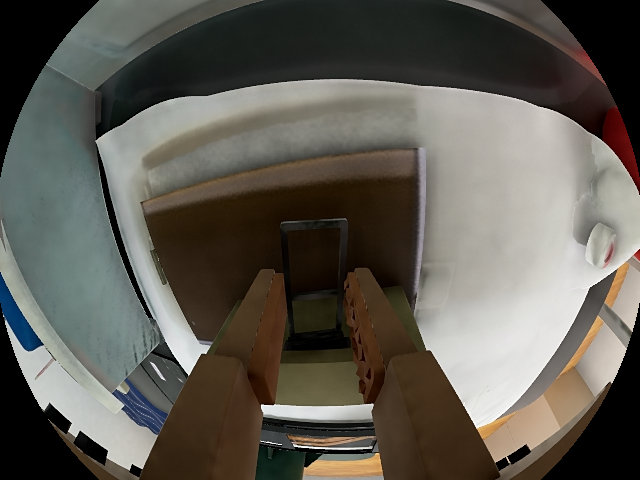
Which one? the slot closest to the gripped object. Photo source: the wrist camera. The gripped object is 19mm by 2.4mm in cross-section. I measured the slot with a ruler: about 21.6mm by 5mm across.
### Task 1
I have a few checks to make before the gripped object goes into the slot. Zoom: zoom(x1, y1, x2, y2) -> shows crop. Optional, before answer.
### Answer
zoom(200, 180, 400, 380)
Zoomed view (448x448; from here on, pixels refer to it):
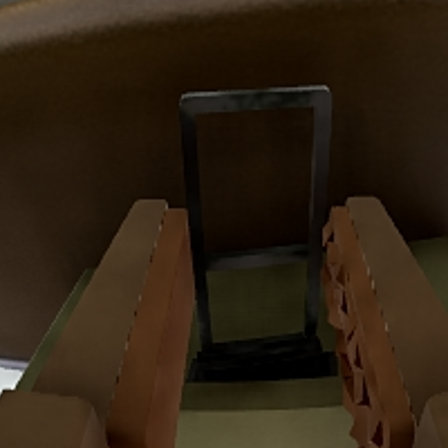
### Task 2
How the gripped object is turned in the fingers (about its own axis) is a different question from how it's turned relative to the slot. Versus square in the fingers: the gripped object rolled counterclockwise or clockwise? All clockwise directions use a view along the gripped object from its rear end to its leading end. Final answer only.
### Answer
counterclockwise
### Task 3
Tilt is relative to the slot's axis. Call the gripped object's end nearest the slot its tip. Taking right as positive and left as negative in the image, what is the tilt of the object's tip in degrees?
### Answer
-9.1°
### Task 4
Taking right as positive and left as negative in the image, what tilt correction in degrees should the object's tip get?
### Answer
9.1°
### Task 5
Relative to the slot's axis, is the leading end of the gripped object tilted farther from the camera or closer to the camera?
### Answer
farther
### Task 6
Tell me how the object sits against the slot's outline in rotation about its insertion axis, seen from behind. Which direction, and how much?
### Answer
Counterclockwise, 15.3 degrees
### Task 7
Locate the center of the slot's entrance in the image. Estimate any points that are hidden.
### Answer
(261, 368)
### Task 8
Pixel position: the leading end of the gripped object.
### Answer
(259, 358)
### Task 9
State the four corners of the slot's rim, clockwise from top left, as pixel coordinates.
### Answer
(198, 359), (329, 352), (330, 375), (193, 381)
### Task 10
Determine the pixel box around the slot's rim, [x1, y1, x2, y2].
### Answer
[193, 352, 330, 381]
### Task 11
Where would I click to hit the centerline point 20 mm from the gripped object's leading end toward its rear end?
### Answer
(258, 257)
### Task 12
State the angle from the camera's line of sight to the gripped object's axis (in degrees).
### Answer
41.8
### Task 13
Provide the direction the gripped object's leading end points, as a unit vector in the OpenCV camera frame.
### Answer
[0.00, 0.92, 0.39]
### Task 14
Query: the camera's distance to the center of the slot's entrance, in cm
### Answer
8.2 cm
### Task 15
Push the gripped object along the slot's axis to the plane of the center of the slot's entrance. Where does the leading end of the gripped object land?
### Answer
(262, 368)
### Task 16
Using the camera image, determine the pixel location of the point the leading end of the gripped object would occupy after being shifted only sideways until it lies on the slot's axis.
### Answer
(258, 358)
